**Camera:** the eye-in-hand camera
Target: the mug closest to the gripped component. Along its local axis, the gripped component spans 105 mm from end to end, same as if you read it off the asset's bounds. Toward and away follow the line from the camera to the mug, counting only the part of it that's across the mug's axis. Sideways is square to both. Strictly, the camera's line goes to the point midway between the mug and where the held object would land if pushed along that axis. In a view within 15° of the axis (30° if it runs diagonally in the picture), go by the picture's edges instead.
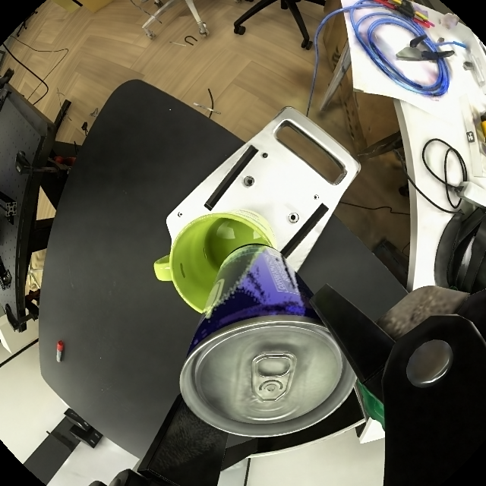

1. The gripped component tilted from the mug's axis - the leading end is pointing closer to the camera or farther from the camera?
farther
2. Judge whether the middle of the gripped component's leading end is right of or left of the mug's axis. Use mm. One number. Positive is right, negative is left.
25.1
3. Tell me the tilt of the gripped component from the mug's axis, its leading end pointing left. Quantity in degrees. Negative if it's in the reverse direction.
6.3
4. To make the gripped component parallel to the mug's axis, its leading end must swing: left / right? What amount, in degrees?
6.3° right
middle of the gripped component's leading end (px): [254, 278]
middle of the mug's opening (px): [220, 271]
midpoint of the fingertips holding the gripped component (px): [266, 364]
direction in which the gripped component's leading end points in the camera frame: [0.00, -0.16, 0.99]
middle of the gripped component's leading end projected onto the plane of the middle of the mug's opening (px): [255, 277]
